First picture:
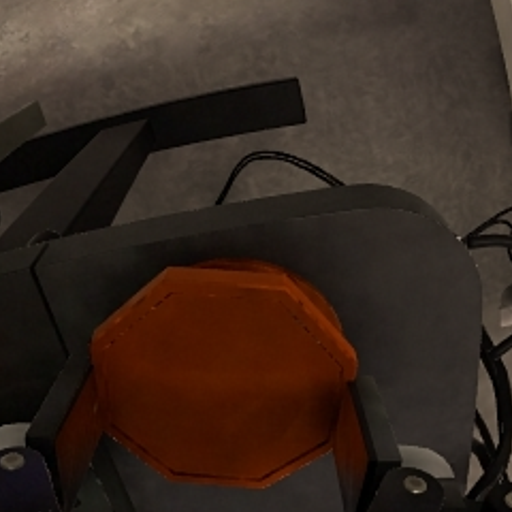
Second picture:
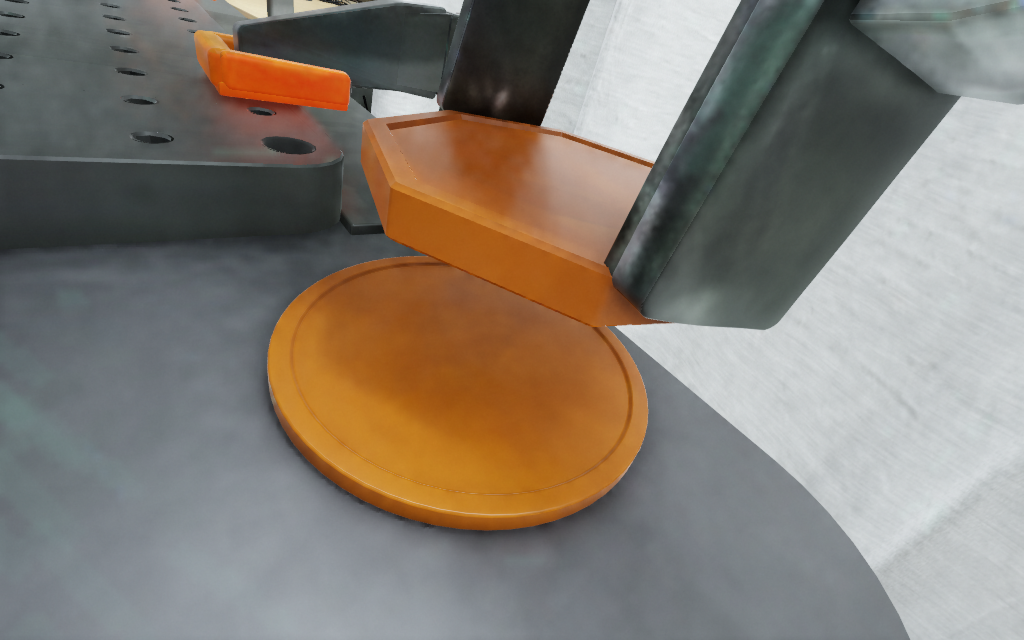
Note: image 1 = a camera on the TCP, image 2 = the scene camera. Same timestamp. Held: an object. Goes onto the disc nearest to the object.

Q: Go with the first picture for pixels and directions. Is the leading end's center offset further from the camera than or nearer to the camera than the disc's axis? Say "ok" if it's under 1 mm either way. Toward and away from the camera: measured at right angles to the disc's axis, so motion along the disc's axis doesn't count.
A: nearer

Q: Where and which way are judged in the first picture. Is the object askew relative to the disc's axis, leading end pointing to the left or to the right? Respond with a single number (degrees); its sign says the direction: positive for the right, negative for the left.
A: 1

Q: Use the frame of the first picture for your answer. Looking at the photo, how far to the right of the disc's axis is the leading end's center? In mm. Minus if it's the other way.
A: -3.5

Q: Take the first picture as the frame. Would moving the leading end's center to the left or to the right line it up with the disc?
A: right

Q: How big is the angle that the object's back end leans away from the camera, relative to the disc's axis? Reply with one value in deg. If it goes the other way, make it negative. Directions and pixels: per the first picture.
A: 0
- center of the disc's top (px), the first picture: (235, 363)
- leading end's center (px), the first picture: (222, 381)
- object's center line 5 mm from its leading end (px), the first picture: (221, 393)
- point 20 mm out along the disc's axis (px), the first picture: (234, 406)
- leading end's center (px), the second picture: (564, 213)
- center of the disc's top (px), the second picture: (473, 346)
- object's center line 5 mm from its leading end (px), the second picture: (573, 184)
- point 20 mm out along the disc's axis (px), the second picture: (498, 248)
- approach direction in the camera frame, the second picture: [-0.24, 0.80, 0.55]
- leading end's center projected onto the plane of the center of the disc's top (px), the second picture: (525, 331)
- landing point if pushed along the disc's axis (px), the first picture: (225, 328)
